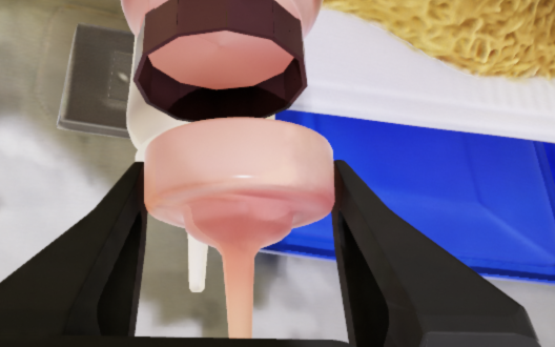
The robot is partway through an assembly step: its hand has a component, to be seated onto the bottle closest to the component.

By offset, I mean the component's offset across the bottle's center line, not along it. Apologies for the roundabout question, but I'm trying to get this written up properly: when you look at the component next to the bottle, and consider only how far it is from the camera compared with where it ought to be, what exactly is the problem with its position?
It's too far from the camera

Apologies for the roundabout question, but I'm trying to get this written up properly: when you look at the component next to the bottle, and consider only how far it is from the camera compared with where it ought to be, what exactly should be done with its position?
Move it closer to the camera

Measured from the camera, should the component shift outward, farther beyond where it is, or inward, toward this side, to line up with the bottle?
Inward

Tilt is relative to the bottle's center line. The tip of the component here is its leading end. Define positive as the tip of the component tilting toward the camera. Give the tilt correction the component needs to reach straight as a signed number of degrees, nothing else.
-8

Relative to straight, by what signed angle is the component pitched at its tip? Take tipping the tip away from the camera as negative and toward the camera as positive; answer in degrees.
+8°

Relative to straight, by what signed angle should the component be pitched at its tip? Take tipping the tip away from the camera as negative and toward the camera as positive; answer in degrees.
-8°

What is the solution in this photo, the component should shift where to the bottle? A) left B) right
A

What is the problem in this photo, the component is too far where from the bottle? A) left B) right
B
